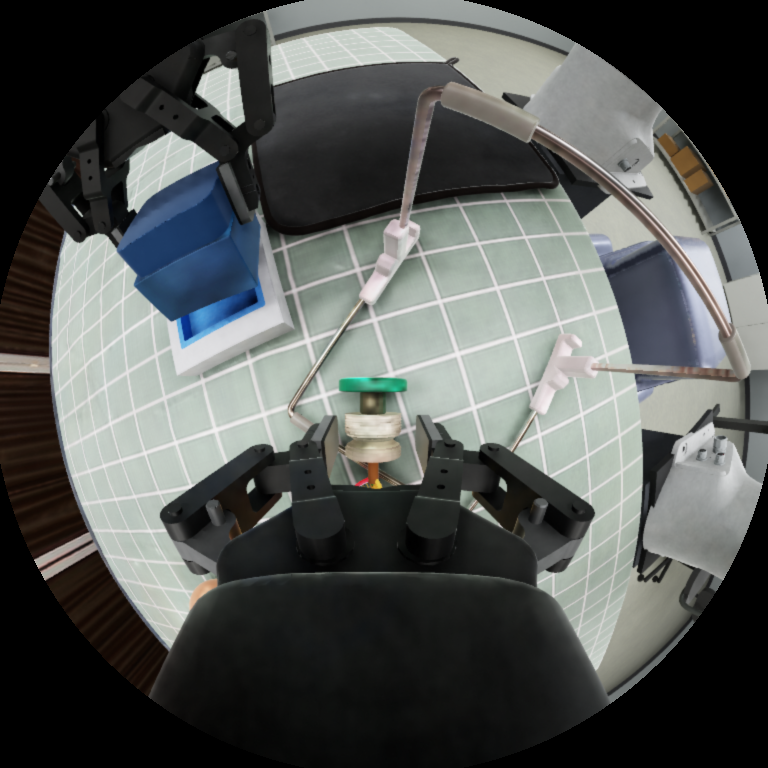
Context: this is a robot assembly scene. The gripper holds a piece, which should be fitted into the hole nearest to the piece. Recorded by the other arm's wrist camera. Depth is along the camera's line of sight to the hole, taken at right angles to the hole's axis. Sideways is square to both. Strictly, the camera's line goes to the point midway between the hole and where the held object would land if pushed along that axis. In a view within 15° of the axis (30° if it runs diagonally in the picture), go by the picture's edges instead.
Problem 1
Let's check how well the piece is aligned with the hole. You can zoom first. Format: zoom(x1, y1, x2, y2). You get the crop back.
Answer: zoom(110, 110, 370, 370)
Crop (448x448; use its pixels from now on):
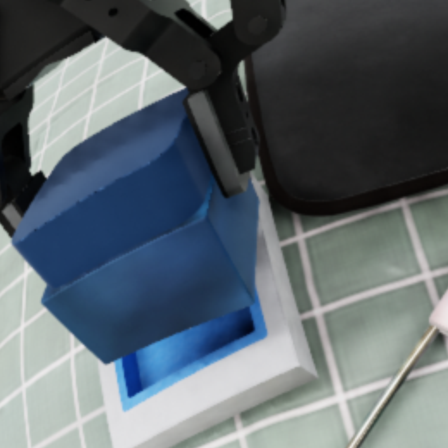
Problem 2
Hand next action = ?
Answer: Swing the piece's rear end 16 degrees toward the bottom of the picture and 13 degrees toward the viewer, pivoting on its leading end. Twist it 5 degrees anticlockwise, as seen from its rear end. Move the piece 9.4 mm toward the bottom of the picture and 9.5 mm away from the viewer. Then guide it straight in.
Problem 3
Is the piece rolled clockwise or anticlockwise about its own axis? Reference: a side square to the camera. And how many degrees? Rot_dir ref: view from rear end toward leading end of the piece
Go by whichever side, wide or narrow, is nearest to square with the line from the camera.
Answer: 27 degrees clockwise
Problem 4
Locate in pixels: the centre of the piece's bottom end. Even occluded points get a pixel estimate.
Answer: (182, 273)
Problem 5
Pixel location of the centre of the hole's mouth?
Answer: (173, 297)
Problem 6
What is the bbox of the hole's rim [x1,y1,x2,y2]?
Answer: [111, 203, 255, 399]
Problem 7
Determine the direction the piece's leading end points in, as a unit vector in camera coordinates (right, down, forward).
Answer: [0.02, 0.35, 0.94]
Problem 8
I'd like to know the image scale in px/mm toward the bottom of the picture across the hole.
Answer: 2.5
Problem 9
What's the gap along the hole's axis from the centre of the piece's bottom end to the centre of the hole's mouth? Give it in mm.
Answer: 14.2 mm
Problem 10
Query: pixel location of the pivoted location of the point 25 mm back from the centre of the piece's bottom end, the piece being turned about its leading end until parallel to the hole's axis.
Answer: (145, 247)
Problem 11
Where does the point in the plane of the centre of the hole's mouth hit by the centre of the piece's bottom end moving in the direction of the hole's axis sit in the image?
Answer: (200, 286)
